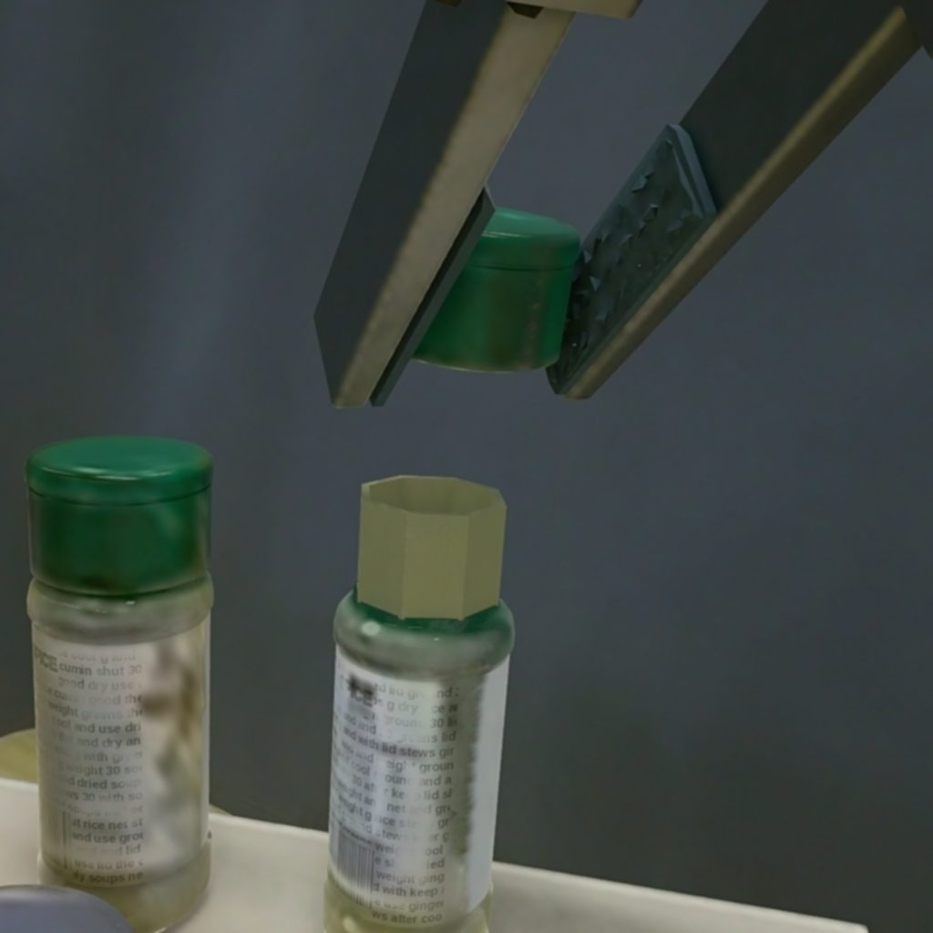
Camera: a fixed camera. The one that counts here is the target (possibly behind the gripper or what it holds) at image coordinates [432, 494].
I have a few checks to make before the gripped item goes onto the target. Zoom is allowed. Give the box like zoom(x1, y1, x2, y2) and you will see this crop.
zoom(240, 130, 660, 550)
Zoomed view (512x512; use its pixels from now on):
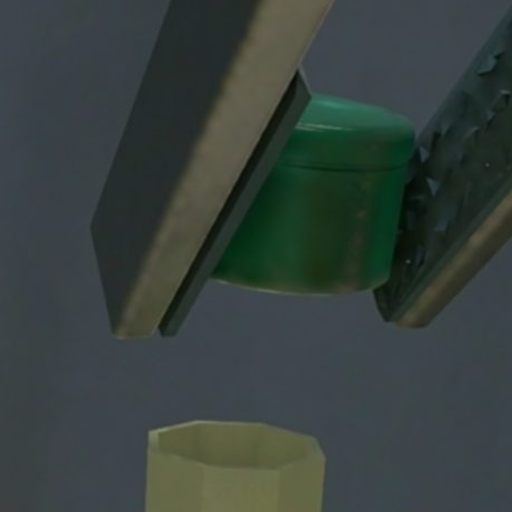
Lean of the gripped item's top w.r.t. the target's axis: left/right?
right
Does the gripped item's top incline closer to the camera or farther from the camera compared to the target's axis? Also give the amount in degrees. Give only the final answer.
8° closer
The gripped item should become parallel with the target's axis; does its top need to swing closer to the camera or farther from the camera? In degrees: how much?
8° farther
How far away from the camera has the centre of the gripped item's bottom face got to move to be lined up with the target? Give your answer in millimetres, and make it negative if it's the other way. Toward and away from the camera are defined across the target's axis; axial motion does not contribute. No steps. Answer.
2
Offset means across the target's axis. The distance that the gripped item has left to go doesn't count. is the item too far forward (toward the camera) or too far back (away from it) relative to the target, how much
too far forward, 2 mm
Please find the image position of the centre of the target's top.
(235, 443)
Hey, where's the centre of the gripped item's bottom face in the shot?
(274, 261)
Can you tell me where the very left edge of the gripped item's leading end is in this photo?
(159, 246)
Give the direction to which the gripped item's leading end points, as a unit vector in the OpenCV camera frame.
[-0.13, 0.92, 0.37]
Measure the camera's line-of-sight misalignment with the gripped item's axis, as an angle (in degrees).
75
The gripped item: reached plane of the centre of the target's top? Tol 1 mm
no
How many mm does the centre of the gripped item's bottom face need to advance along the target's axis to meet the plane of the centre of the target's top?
29 mm
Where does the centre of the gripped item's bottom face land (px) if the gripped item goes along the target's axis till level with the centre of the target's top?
(262, 449)
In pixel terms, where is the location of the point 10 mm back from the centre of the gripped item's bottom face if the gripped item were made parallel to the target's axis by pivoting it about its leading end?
(278, 193)
